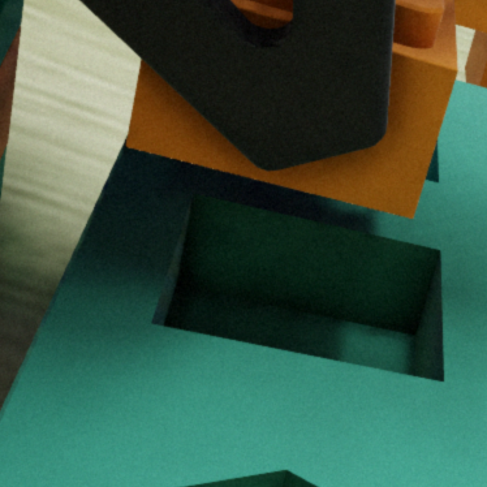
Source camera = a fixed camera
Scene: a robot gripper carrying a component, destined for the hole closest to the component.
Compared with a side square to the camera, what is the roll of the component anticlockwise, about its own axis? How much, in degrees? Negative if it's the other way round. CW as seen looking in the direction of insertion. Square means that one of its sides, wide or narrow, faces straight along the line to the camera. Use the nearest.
0
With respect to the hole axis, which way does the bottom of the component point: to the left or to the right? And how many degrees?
Left, 1°
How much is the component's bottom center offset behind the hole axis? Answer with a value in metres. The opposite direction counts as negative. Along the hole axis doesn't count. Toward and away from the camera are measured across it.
+0.0083
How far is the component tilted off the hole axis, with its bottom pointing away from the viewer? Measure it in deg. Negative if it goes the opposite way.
0
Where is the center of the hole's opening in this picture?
x=312, y=282
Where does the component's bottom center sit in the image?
x=286, y=128
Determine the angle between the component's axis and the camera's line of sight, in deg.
66°
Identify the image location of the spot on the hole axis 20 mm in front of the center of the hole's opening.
x=347, y=139
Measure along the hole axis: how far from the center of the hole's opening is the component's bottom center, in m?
0.0158 m
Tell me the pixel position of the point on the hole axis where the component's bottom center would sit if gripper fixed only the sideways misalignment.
x=339, y=171
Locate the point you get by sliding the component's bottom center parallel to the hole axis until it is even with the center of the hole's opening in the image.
x=261, y=238
